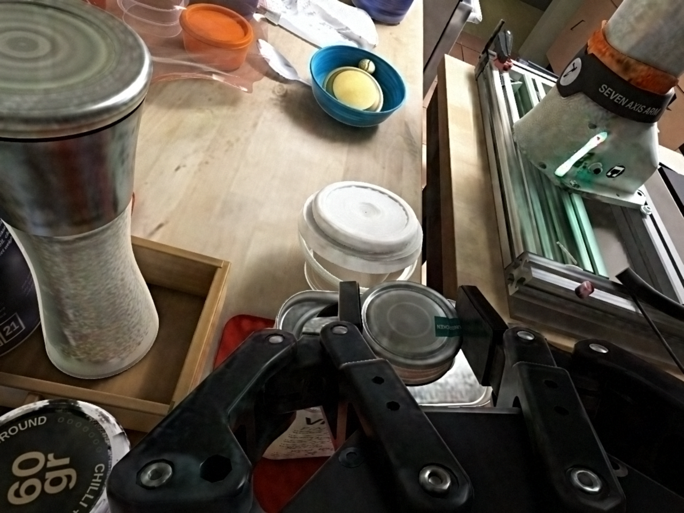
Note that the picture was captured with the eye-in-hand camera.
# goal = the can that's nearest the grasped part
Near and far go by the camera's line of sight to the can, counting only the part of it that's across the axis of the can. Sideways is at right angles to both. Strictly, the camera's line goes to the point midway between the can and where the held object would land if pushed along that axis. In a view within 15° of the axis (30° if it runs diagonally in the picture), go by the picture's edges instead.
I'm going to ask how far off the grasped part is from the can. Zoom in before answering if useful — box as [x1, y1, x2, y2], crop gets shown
[240, 240, 500, 500]
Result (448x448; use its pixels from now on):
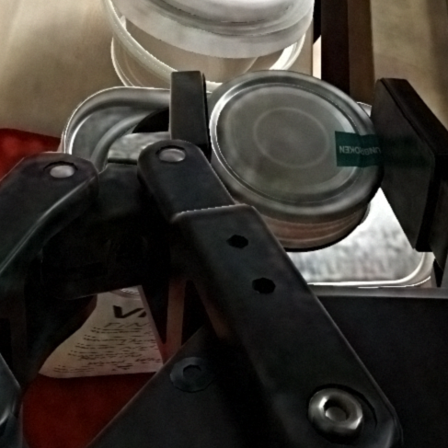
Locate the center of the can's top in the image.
(193, 168)
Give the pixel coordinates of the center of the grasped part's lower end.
(279, 170)
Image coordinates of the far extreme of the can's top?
(234, 126)
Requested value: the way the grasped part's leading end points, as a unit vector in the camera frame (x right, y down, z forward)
[-0.10, 0.73, 0.67]
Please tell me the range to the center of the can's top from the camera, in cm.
19.3 cm
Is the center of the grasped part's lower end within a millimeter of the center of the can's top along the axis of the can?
No
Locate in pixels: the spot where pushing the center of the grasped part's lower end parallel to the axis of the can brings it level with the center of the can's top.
(242, 207)
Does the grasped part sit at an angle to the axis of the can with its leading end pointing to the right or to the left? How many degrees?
16 deg right
